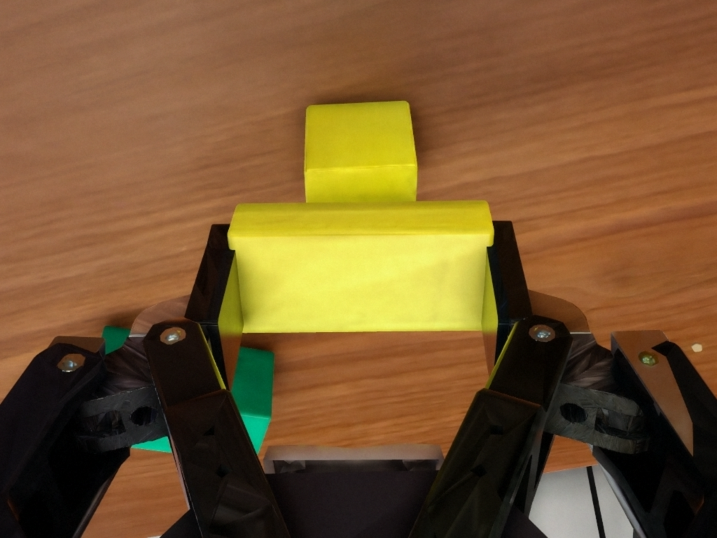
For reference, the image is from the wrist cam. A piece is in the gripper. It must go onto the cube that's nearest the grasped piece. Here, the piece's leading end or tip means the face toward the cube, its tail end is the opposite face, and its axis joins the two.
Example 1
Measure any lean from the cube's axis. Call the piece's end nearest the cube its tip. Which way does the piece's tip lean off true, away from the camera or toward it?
Away
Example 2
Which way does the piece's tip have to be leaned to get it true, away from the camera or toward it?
Toward
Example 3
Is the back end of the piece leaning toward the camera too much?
Yes
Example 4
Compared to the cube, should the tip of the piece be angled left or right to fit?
Left.
